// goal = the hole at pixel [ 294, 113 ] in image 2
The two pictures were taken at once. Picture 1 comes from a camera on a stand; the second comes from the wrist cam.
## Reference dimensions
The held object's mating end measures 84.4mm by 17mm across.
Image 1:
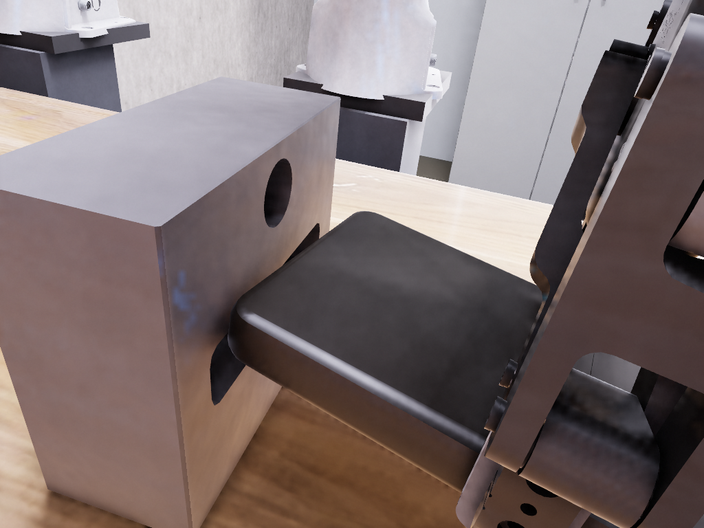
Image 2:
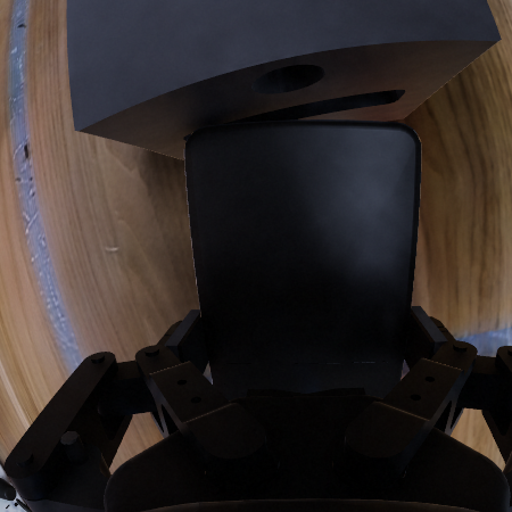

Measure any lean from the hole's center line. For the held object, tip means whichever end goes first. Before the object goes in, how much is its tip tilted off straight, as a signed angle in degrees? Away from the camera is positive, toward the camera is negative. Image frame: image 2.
-7°

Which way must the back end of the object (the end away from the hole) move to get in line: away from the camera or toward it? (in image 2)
Toward it

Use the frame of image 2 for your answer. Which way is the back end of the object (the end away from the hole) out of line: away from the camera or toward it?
Away from the camera

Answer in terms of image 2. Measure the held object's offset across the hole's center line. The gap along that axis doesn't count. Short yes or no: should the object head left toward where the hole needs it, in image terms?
Yes

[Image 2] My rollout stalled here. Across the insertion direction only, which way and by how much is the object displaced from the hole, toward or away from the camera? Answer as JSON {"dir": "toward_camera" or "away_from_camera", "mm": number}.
{"dir": "toward_camera", "mm": 14.8}

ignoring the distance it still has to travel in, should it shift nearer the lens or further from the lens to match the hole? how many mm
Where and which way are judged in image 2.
further from the lens, 14.8 mm

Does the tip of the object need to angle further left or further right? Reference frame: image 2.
Further left

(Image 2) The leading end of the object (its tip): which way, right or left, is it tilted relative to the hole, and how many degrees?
Right, 12°

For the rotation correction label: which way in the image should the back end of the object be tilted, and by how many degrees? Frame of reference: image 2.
Right, 12°
